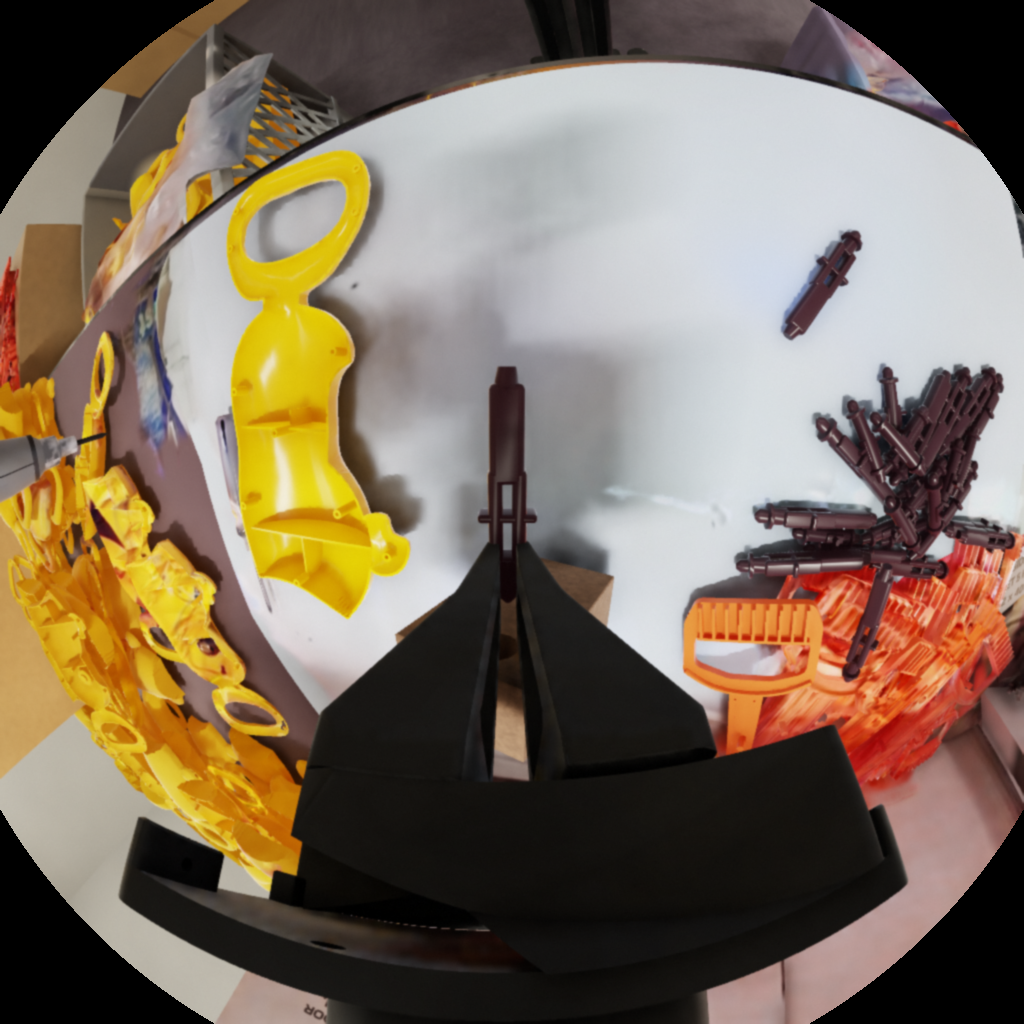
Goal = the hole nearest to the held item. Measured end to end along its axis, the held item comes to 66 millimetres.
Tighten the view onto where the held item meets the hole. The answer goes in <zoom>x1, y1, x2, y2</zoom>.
<zoom>340, 380, 640, 680</zoom>
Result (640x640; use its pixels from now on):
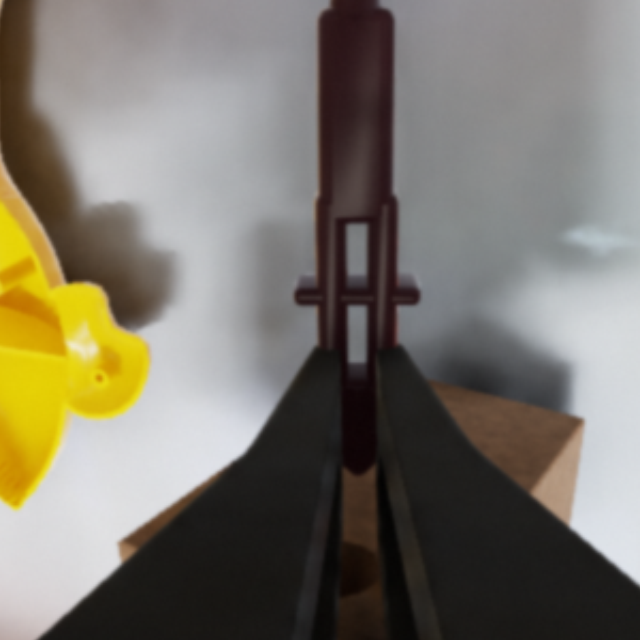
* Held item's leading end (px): [358, 471]
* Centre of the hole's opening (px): [337, 568]
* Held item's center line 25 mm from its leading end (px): [357, 304]
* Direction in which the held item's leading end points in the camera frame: [0.00, 0.94, 0.35]

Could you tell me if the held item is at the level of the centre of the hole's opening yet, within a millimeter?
No
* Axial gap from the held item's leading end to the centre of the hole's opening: 15 mm
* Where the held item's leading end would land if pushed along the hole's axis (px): [357, 556]

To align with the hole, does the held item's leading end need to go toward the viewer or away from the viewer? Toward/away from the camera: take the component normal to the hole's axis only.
Toward

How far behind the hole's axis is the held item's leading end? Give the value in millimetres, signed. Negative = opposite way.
3

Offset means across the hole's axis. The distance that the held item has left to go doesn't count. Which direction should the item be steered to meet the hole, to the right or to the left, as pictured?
It should be steered to the left.

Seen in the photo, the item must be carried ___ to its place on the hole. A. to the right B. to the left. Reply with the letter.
B

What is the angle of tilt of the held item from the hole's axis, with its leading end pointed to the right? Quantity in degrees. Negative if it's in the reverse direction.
1

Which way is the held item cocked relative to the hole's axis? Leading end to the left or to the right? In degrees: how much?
Right, 1 degree

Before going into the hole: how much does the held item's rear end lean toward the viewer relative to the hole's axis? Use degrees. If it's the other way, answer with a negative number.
0

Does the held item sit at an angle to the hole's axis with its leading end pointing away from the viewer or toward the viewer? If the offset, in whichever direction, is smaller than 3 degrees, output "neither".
neither
